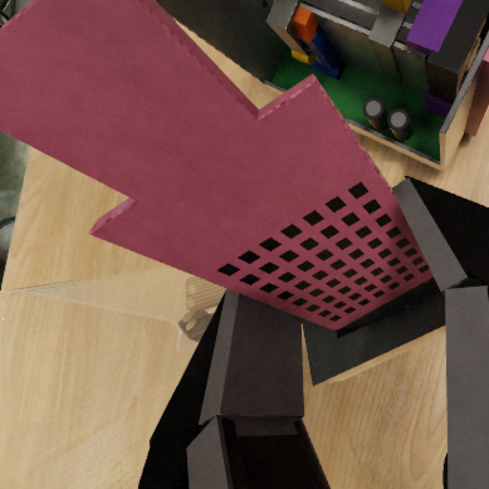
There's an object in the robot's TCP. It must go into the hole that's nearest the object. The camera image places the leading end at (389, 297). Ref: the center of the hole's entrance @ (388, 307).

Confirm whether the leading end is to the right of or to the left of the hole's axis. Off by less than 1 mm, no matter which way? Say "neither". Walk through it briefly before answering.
Leading end at (389, 297), hole at (388, 307)
Gap along the axis ≈ 17.9 mm
Pushed straight in, it lands at (398, 304)
Its miss has a component of 9.1 px right
Scale that way ≈ 1.95 px/mm
Offset = 9.1 / 1.95 = 4.7 mm
Answer: right

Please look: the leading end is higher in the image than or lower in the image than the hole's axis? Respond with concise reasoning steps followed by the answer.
Leading end at (389, 297), hole at (388, 307)
Gap along the axis ≈ 17.9 mm
Pushed straight in, it lands at (398, 304)
Its miss has a component of 2.0 px toward the top of the picture
Scale that way ≈ 2.08 px/mm
Offset = 2.0 / 2.08 = 1.0 mm
Answer: higher

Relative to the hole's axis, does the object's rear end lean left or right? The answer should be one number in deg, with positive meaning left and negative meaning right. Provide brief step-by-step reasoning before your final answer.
Leading end at (389, 297)
50 mm back along its center line: (315, 242)
If it were straight, that would be at (345, 261)
The difference has a component of 35.5 px left
At about 3.26 px/mm, that's 35.5 / 3.26 = 10.9 mm
Its rear end leans asin(10.9 / 50) = 13° that way, so its leading end points right
Answer: 13

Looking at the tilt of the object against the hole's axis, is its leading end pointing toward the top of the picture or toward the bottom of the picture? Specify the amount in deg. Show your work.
Leading end at (389, 297)
50 mm back along its center line: (315, 242)
If it were straight, that would be at (345, 261)
The difference has a component of 23.5 px toward the top of the picture
At about 3.32 px/mm, that's 23.5 / 3.32 = 7.1 mm
Its rear end leans asin(7.1 / 50) = 8° that way, so its leading end points toward the bottom of the picture
Answer: down, 8°

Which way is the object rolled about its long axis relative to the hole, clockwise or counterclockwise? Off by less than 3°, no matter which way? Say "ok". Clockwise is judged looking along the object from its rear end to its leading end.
ok

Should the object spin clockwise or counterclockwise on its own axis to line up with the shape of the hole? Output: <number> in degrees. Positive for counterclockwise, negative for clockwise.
-1

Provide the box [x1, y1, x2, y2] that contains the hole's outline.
[334, 276, 444, 338]

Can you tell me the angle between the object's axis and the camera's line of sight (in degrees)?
33°

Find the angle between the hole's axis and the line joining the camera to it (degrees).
17°
